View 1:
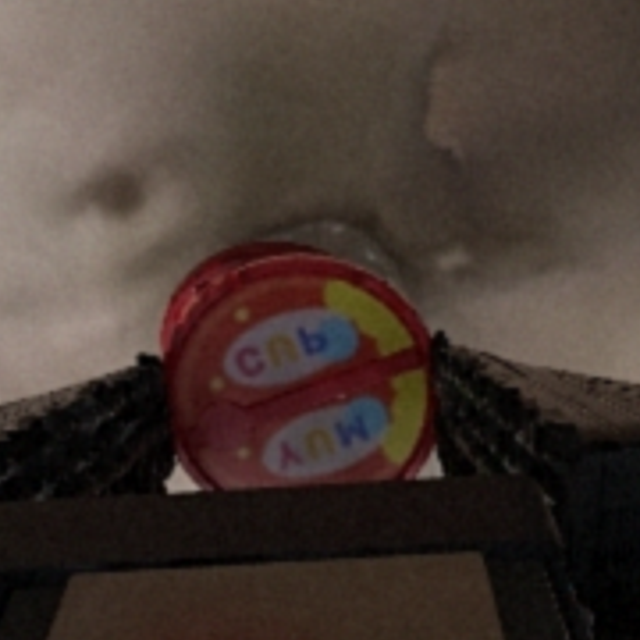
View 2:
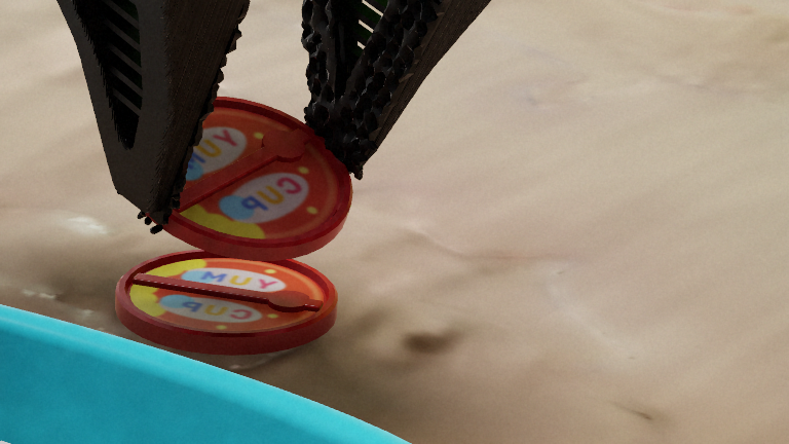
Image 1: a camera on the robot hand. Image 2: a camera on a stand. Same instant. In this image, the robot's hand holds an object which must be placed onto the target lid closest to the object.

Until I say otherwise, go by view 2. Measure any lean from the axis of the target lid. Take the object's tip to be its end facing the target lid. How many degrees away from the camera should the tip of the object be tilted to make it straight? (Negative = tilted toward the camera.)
-18°
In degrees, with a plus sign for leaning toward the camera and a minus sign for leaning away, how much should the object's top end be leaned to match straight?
-18°
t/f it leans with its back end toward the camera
true
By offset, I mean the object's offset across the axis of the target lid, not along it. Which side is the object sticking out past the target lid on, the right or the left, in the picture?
right
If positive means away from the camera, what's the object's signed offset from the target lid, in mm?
-15.8 mm
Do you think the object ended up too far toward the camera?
Yes
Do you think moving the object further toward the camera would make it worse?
Yes
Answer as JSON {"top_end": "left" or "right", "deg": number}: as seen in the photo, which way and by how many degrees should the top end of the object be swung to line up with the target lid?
{"top_end": "left", "deg": 11}
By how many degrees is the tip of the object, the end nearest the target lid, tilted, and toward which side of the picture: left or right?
11° to the left
